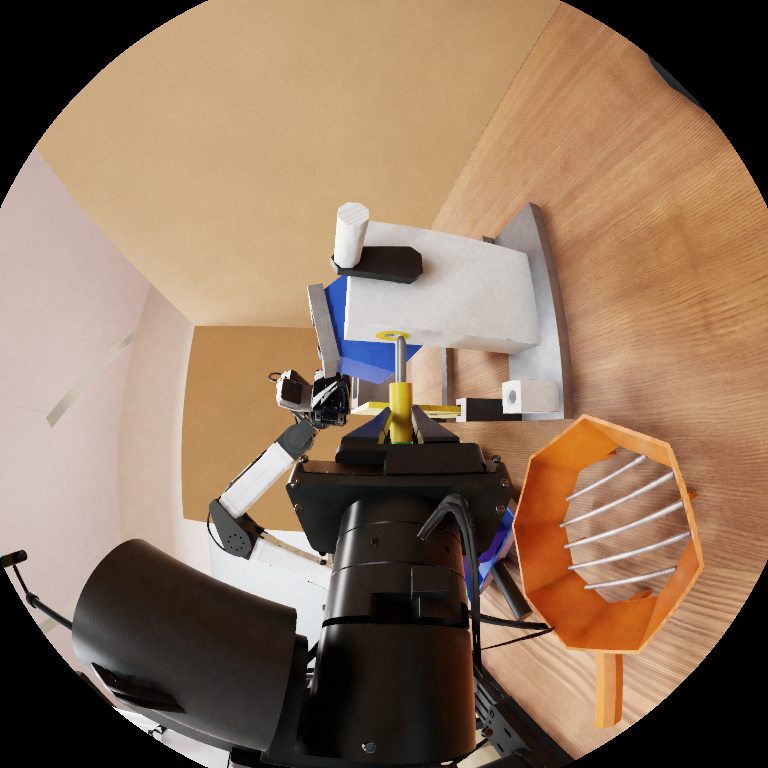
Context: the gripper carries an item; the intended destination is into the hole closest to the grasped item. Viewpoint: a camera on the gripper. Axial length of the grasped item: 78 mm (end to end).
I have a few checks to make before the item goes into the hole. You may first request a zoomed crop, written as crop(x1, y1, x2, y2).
crop(360, 300, 460, 400)
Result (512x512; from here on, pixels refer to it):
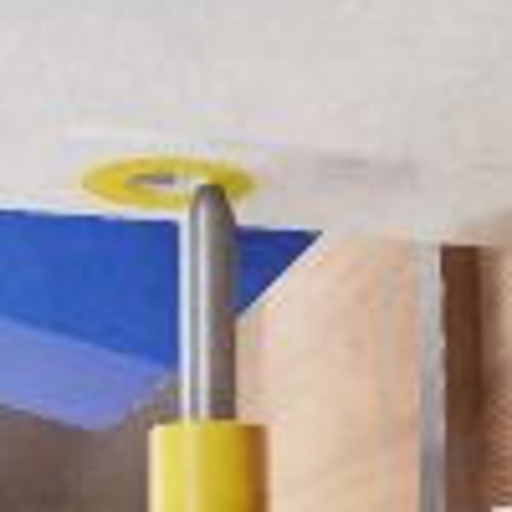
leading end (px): (208, 186)
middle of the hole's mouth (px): (167, 184)
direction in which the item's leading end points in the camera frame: [0.01, -0.99, 0.15]
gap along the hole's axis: 0.8 mm
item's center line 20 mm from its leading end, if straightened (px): (208, 318)
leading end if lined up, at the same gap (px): (167, 189)
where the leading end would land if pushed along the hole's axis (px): (208, 181)

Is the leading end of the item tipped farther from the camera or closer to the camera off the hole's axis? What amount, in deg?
1° farther

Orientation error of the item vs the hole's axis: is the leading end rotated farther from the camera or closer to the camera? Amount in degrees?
1° farther

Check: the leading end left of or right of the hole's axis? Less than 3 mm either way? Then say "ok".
right

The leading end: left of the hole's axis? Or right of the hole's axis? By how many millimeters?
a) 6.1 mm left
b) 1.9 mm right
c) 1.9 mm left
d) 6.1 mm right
d

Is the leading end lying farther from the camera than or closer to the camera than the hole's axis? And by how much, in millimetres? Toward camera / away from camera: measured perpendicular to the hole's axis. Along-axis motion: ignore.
Hard to tell from this view: somewhere between 10.0 mm closer and 1.0 mm farther. A closer look or another angle would help.
